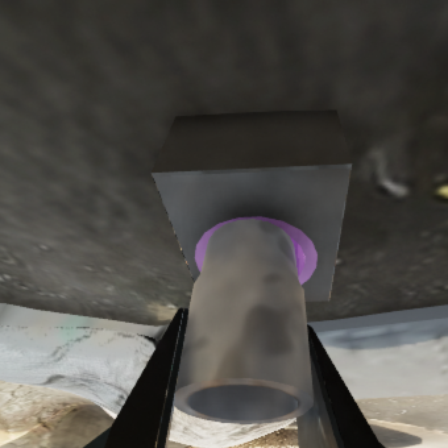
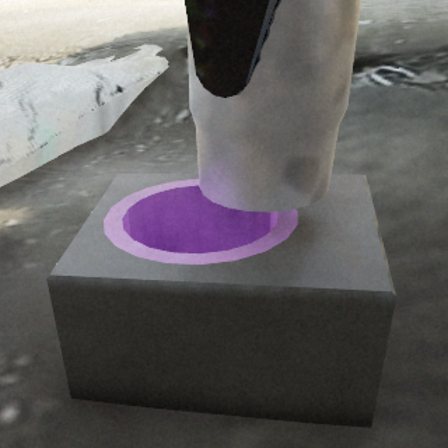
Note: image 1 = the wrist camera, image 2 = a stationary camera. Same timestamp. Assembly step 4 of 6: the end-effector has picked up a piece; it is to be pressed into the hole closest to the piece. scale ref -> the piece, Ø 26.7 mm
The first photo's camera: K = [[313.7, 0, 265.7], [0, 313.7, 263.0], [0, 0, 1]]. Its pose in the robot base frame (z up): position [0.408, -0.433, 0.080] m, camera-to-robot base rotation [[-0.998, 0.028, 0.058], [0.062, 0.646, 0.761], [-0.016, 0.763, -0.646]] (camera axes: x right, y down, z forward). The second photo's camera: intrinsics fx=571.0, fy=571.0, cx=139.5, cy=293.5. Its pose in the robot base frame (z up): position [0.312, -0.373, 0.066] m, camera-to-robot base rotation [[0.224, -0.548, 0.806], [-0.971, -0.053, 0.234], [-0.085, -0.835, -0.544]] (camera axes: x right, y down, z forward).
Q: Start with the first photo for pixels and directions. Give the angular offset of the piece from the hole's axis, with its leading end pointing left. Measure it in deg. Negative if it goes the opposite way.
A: +0.5
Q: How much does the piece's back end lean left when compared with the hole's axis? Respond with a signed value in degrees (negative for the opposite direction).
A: -0.5
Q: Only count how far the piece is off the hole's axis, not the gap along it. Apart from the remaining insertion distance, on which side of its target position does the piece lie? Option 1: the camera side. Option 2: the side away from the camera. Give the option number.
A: 1
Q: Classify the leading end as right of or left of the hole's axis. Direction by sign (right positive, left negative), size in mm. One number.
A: -2
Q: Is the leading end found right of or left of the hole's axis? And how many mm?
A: left, 2 mm
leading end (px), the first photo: (251, 252)
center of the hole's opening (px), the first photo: (256, 262)
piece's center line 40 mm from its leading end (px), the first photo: (243, 405)
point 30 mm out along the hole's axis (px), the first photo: (251, 351)
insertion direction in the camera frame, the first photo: [0.02, -0.76, 0.65]
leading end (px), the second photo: (262, 184)
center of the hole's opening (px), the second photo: (198, 215)
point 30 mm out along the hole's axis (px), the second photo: (193, 57)
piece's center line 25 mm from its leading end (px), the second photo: (269, 43)
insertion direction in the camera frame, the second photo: [0.09, 0.83, 0.54]
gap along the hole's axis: 7 mm
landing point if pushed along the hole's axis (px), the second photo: (261, 216)
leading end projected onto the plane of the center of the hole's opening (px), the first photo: (252, 234)
